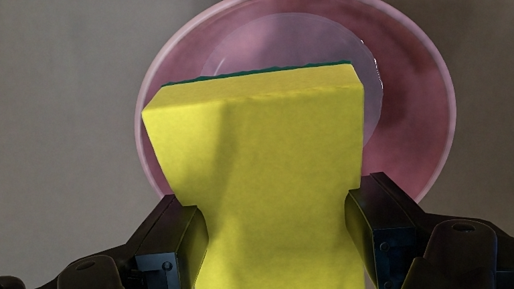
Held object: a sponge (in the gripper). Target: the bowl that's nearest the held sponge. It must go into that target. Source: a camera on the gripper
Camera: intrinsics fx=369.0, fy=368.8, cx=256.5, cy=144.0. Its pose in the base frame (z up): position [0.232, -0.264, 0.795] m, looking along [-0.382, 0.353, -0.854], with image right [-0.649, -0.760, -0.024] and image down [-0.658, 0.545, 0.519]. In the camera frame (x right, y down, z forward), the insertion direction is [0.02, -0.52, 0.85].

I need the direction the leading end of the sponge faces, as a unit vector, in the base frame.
[-0.07, 0.04, -1.00]

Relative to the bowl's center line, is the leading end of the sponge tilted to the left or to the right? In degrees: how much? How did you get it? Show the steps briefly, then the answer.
Leading end at (270, 184)
30 mm back along its center line: (270, 230)
If it were straight, that would be at (270, 236)
The difference has a component of 0.2 px to the left
At about 2.83 px/mm, that's 0.2 / 2.83 = 0.1 mm
Its back end leans asin(0.1 / 30) = 0° that way
=> 0°

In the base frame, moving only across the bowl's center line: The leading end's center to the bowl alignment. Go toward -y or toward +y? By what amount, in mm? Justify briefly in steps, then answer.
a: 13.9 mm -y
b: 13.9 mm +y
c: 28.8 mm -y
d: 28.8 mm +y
Move to the right ≈ 10.5 mm, along [-0.58, -0.81, 0.00]
Move away from the viewer ≈ -9.3 mm, along [-0.81, 0.58, 0.00]
y: 10.5 × -0.81 + -9.3 × 0.58 = -13.9 mm
=> a

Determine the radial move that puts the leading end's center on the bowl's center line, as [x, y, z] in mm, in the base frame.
[1.5, -14.0, 0.0]

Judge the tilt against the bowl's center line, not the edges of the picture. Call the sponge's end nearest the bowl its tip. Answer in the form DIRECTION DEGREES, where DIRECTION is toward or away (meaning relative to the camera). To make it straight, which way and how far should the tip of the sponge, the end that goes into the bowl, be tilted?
toward 5

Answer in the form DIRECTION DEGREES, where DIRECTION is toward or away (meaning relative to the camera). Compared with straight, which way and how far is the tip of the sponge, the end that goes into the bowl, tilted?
away 5

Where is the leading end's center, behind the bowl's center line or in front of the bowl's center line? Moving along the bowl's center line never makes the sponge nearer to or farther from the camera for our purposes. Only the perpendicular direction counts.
behind

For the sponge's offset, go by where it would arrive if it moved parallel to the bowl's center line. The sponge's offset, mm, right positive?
-10.5 mm

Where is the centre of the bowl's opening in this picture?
(292, 150)

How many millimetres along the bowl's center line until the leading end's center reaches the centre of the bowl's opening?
11.2 mm

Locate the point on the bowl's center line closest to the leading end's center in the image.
(294, 164)

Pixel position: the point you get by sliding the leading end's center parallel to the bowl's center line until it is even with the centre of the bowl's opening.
(270, 169)

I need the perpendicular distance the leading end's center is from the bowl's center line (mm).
14.0 mm
